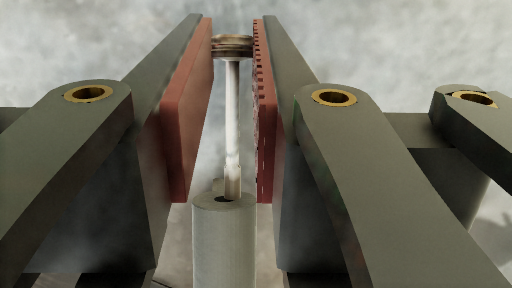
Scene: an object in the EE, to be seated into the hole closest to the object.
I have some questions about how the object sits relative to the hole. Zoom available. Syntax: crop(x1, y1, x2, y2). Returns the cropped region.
crop(160, 110, 290, 240)
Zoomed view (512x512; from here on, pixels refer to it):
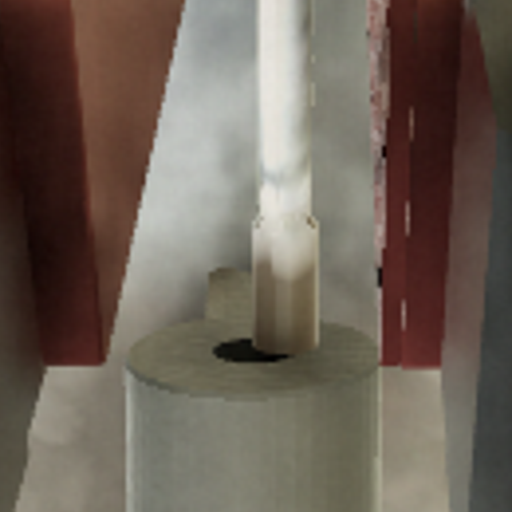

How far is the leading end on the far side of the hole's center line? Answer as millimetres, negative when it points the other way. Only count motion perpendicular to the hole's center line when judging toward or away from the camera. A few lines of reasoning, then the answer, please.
Leading end at x=285, y=344, hole at x=254, y=350
Gap along the axis ≈ 1.2 mm
Pushed straight in, it lands at x=285, y=357
Its miss has a component of 6.9 px to the near side
Scale that way ≈ 3.38 px/mm
Offset = 6.9 / 3.38 = 2.0 mm
So: -2.0

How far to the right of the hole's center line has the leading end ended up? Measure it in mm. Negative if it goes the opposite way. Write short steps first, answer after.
Leading end at x=285, y=344, hole at x=254, y=350
Gap along the axis ≈ 1.2 mm
Pushed straight in, it lands at x=285, y=357
Its miss has a component of 31.0 px right
Scale that way ≈ 11.02 px/mm
Offset = 31.0 / 11.02 = 2.8 mm
So: +2.8

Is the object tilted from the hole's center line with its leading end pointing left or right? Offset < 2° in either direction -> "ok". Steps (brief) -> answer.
Leading end at x=285, y=344
20 mm back along its center line: x=285, y=125
If it were straight, that would be at x=285, y=125
The difference has a component of 0.0 px left
At about 11.39 px/mm, that's 0.0 / 11.39 = 0.0 mm
Its back end leans asin(0.0 / 20) = 0° that way
So: ok

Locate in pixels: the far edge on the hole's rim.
x=254, y=338

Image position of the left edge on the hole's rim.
x=211, y=351

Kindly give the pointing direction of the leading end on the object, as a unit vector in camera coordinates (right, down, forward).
[-0.01, 0.99, 0.17]

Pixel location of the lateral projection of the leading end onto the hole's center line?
x=254, y=337

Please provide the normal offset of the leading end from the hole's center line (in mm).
3.5 mm
